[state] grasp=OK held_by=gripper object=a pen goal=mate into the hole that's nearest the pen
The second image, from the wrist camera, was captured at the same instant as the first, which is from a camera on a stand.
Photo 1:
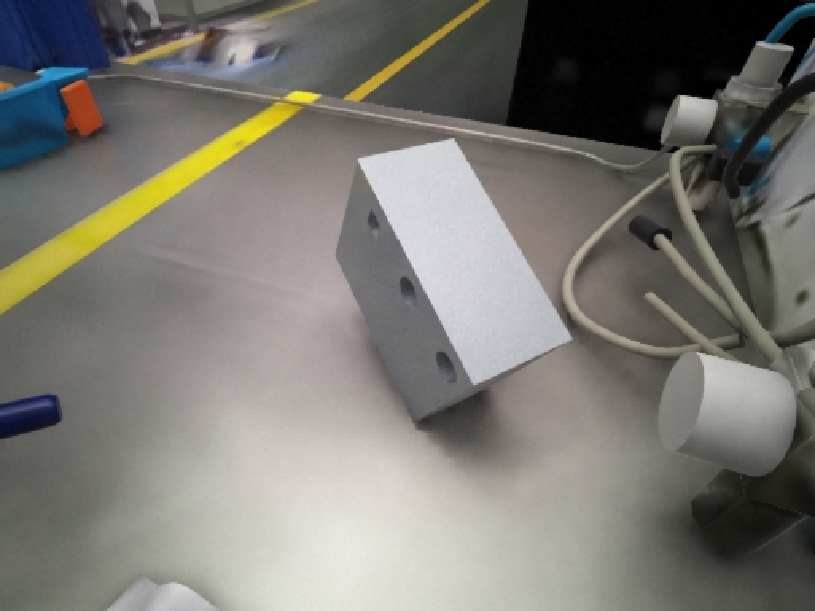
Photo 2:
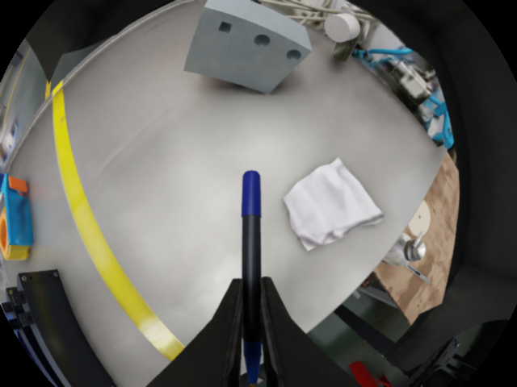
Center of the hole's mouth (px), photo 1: (408, 292)
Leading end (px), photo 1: (59, 407)
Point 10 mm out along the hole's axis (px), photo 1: (388, 299)
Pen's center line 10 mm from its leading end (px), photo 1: (21, 416)
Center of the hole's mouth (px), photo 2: (262, 40)
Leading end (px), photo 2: (251, 173)
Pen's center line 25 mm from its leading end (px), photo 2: (251, 212)
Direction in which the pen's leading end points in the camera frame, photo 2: [-0.01, -0.93, 0.37]
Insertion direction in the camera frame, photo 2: [0.01, -0.98, 0.19]
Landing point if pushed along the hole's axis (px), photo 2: (255, 43)
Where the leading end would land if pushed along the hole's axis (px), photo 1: (400, 290)
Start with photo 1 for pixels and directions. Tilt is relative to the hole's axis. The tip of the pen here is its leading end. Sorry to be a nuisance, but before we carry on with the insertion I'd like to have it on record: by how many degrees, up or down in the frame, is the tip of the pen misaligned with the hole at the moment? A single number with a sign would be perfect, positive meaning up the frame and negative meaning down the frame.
-7°
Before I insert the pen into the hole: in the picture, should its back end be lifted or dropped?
Dropped
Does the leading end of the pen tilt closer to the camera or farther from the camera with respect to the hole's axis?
Farther
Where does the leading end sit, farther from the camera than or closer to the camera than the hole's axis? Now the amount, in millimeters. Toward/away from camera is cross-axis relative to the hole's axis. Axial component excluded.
7.0 mm farther
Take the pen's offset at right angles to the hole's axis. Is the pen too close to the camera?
No.
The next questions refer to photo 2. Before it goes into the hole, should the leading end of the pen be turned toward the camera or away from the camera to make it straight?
toward
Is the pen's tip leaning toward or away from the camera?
It's leaning away from the camera.
